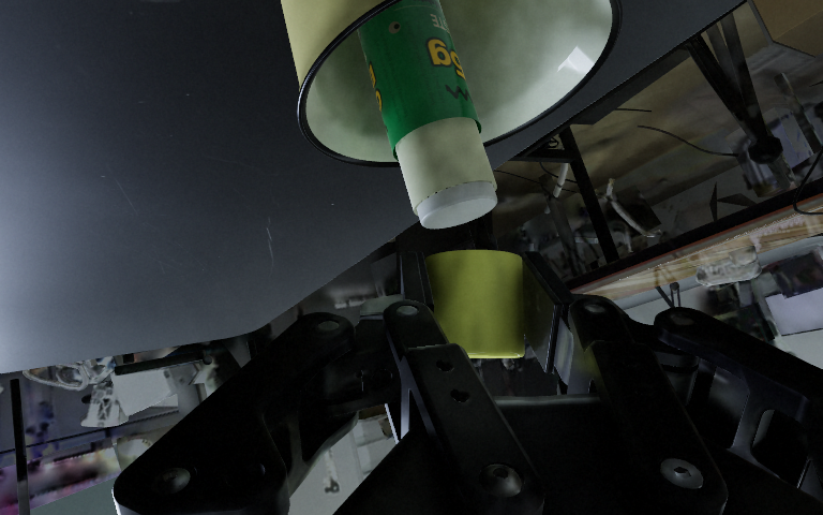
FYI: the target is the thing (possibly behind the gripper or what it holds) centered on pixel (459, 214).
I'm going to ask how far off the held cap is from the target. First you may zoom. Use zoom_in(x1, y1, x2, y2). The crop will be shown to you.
zoom_in(320, 150, 580, 410)
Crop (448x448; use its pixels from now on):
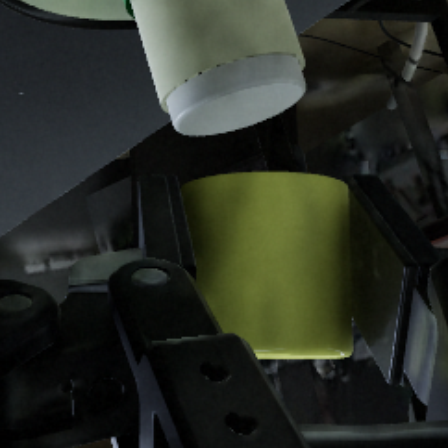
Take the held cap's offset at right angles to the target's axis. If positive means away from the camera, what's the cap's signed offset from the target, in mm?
+4.5 mm
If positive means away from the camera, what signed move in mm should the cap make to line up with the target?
-4.5 mm
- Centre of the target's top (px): (240, 111)
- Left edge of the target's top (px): (174, 131)
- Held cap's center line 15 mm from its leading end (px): (264, 272)
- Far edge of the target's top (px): (246, 128)
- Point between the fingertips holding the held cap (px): (255, 224)
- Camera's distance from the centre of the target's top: 16.8 cm
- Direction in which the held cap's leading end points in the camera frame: [0.01, -0.98, 0.21]
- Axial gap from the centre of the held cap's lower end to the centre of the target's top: 14.0 mm
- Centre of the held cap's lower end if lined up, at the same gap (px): (263, 184)
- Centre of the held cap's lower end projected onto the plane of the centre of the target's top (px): (241, 118)
